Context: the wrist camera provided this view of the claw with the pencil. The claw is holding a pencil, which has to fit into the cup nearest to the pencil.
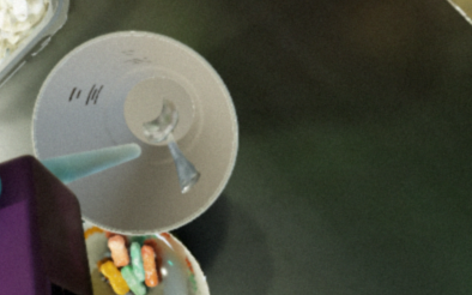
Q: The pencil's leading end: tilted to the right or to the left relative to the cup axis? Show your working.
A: Leading end at (134, 150)
50 mm back along its center line: (112, 156)
If it were straight, that would be at (115, 171)
The difference has a component of 3.9 px to the left
At about 2.7 px/mm, that's 3.9 / 2.7 = 1.4 mm
Its tail end leans asin(1.4 / 50) = 2° that way, so its leading end points to the right
Answer: Right
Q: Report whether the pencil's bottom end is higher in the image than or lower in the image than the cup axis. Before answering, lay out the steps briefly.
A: Leading end at (134, 150), cup at (128, 134)
Gap along the axis ≈ 3.4 mm
Pushed straight in, it lands at (134, 149)
Its miss has a component of 14.6 px toward the bottom of the picture
Scale that way ≈ 2.08 px/mm
Offset = 14.6 / 2.08 = 7.0 mm
Answer: Lower
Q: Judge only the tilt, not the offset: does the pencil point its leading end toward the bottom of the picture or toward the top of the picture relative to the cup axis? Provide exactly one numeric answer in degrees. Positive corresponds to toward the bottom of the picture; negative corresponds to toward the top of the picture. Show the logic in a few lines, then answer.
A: Leading end at (134, 150)
50 mm back along its center line: (112, 156)
If it were straight, that would be at (115, 171)
The difference has a component of 14.3 px toward the top of the picture
At about 2.68 px/mm, that's 14.3 / 2.68 = 5.3 mm
Its tail end leans asin(5.3 / 50) = 6° that way, so its leading end points toward the bottom of the picture
Answer: 6
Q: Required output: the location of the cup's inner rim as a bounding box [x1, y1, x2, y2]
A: [35, 35, 233, 231]
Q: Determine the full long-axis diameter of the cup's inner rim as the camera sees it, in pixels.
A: 201 px
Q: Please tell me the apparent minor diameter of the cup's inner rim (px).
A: 194 px
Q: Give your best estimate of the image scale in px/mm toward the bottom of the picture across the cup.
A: 2.1
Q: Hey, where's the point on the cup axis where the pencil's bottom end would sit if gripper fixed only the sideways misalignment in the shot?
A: (126, 135)
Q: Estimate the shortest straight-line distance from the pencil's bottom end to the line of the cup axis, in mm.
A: 7.8 mm
